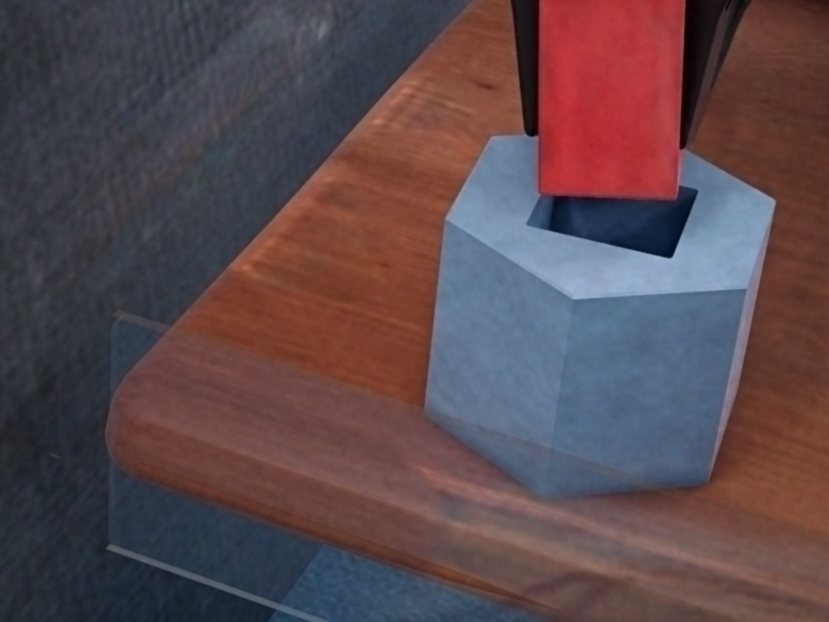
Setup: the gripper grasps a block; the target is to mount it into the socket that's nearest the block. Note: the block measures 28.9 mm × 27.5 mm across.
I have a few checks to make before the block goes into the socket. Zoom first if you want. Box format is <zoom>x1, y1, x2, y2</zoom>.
<zoom>410, 0, 810, 400</zoom>
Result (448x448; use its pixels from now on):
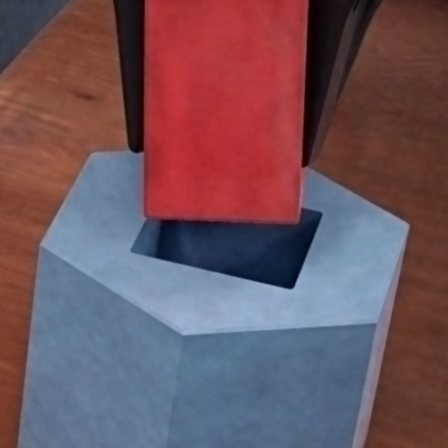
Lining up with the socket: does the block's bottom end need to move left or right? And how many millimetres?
right, 1 mm
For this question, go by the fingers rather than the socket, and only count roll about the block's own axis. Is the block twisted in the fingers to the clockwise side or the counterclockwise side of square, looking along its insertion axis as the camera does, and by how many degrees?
the counterclockwise side, 8 degrees
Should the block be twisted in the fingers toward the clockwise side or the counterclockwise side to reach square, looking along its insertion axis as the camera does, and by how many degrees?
the clockwise side, 8 degrees
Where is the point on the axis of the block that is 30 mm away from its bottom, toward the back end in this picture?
(229, 44)
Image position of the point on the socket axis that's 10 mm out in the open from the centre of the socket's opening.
(235, 187)
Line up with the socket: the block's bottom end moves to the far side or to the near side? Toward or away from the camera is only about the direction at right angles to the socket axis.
near side
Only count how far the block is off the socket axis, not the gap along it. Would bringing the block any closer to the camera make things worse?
No
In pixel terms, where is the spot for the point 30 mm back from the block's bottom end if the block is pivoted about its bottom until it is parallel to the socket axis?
(247, 55)
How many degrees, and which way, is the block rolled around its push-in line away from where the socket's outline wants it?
8° counterclockwise.
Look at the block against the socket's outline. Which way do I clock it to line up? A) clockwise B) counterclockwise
A
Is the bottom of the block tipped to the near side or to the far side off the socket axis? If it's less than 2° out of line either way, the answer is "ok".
near side
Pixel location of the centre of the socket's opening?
(228, 231)
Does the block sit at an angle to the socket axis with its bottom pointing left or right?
right
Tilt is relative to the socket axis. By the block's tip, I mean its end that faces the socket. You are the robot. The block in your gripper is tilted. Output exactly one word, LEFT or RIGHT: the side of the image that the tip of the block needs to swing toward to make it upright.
LEFT
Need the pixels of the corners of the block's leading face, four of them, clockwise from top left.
(157, 167), (305, 172), (298, 225), (143, 219)
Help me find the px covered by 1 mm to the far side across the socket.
2.7
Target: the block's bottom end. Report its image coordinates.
(226, 195)
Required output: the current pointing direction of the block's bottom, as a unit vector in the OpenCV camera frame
[0.02, 0.91, 0.42]
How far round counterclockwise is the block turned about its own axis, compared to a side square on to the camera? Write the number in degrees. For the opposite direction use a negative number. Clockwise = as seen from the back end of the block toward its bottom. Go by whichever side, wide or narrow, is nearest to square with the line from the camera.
-4
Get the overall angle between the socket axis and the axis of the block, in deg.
11°
